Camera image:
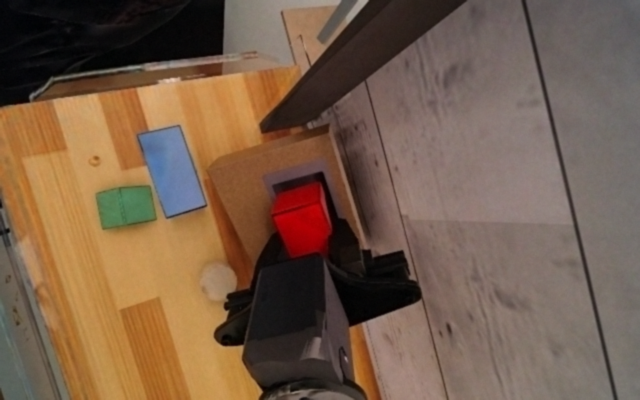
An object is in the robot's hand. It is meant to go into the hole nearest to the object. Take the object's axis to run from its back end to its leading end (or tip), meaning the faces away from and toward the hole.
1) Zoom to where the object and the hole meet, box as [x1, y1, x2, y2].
[210, 130, 400, 320]
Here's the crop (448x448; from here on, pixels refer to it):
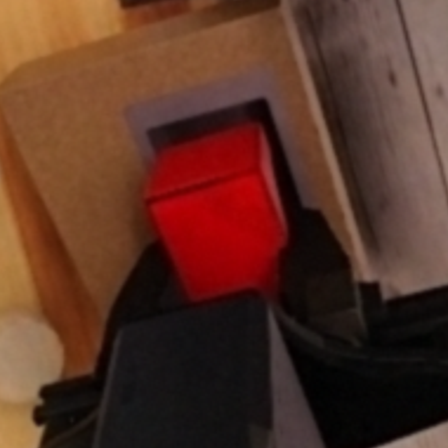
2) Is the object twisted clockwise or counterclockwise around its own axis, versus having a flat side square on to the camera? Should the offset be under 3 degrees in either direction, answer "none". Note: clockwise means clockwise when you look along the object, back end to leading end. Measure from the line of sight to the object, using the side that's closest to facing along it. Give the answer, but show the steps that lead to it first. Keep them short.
Across its leading end, its midline runs from (195,244) to (293,216)
Square to the camera, that would run from (192,228) to (295,232)
So it's rolled about 21° counterclockwise
=> counterclockwise
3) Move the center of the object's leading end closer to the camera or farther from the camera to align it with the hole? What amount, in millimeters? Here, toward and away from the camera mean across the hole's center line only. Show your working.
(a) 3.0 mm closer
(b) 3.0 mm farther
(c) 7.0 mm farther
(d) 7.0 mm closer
Leading end at (243,230), hole at (242,216)
Gap along the axis ≈ 2.6 mm
Pushed straight in, it lands at (244,225)
Its miss has a component of 9.2 px farther from the camera
Scale that way ≈ 3.03 px/mm
Offset = 9.2 / 3.03 = 3.0 mm
=> a
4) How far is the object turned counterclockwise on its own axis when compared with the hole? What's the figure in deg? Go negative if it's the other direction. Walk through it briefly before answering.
Across its leading end, its midline runs from (195,244) to (293,216)
Matched to the hole, that would run from (195,244) to (293,216)
So it's rolled about 0°
=> 0
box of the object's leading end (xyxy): [157, 119, 323, 328]
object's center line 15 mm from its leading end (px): (242,257)
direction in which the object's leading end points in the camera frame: [0.00, -0.40, 0.92]
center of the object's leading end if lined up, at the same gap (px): (241,220)
